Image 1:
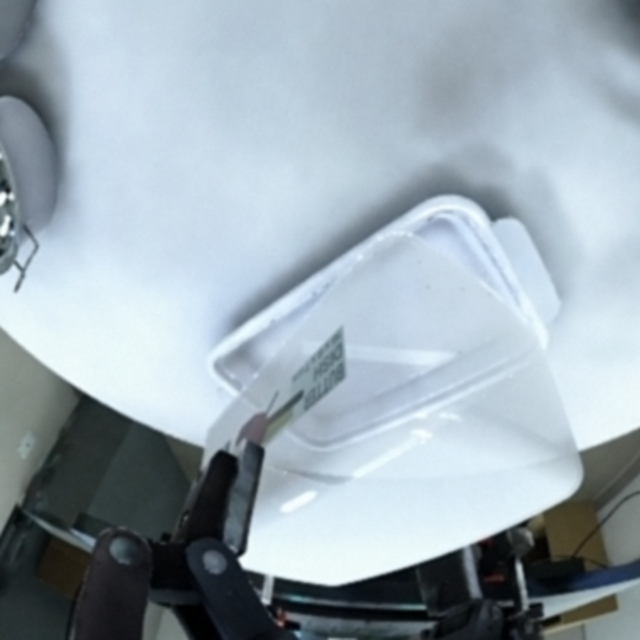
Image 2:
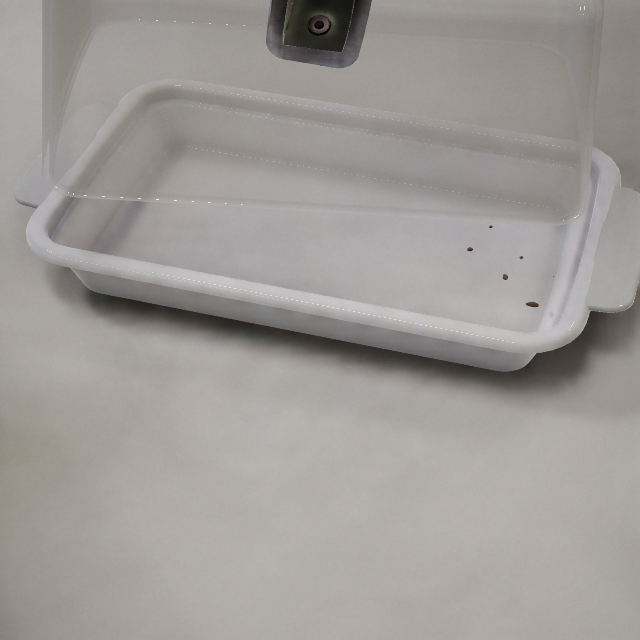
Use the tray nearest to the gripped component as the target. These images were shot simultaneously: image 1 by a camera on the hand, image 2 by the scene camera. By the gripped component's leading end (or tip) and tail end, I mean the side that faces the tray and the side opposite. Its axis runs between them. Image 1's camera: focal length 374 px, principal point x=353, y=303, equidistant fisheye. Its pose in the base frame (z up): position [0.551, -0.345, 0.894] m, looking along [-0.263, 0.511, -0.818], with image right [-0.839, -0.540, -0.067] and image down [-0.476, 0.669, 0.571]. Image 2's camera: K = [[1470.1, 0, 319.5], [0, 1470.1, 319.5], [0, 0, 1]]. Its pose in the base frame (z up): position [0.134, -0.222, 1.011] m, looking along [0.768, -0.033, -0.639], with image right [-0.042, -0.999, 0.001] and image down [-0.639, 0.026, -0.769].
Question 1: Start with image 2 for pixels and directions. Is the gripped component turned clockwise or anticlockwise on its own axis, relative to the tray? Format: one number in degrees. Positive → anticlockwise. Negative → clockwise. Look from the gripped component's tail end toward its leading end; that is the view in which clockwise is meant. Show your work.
Across its leading end, its midline runs from x=57, y=99 to x=585, y=130
Matched to the tray, that would run from x=75, y=64 to x=582, y=168
So it's rolled about 14° anticlockwise
Answer: +14
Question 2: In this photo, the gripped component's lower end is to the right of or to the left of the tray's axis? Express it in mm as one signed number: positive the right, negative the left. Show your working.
Leading end at x=320, y=114, tray at x=330, y=194
Gap along the axis ≈ 24.8 mm
Pushed straight in, it lands at x=320, y=187
Its miss has a component of 10.2 px to the left
Scale that way ≈ 3.44 px/mm
Offset = 10.2 / 3.44 = 3.0 mm
Answer: -3.0
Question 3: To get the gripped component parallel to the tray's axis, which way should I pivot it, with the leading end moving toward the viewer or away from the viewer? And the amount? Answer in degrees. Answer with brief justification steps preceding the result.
Leading end at x=320, y=114
10 mm back along its center line: x=322, y=85
If it were straight, that would be at x=320, y=83
The difference has a component of 1.3 px toward the viewer
At about 1.87 px/mm, that's 1.3 / 1.87 = 0.7 mm
Its tail end leans asin(0.7 / 10) = 4° that way, so its leading end points away from the viewer
Answer: 4° toward
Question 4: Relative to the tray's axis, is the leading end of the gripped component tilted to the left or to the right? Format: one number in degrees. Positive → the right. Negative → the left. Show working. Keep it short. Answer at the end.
Leading end at x=320, y=114
10 mm back along its center line: x=322, y=85
If it were straight, that would be at x=320, y=83
The difference has a component of 1.2 px to the right
At about 3.62 px/mm, that's 1.2 / 3.62 = 0.3 mm
Its tail end leans asin(0.3 / 10) = 2° that way, so its leading end points to the left
Answer: -2
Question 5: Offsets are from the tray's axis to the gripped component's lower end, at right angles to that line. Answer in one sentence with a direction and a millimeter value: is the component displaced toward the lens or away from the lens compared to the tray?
It is displaced 3.3 mm away from the lens.
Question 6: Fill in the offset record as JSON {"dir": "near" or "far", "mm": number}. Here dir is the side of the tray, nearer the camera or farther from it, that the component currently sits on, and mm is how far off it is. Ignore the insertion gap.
{"dir": "far", "mm": 3.3}
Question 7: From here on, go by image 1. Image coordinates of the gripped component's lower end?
x=356, y=403
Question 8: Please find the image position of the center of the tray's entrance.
x=369, y=363
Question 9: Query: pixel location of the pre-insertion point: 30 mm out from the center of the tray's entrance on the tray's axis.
x=366, y=413
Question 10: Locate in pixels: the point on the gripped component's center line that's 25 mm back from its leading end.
x=357, y=453
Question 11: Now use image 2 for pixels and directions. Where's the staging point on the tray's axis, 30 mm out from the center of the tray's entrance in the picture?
x=331, y=105
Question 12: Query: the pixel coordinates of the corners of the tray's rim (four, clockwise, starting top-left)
x=148, y=79, x=611, y=153, x=561, y=339, x=27, y=238
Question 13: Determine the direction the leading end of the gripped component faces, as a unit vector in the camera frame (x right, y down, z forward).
[-0.03, 0.72, 0.69]
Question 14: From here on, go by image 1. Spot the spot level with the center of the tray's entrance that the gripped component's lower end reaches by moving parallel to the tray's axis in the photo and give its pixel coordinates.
x=359, y=363
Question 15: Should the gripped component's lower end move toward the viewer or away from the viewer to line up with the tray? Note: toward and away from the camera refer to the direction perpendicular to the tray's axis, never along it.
toward
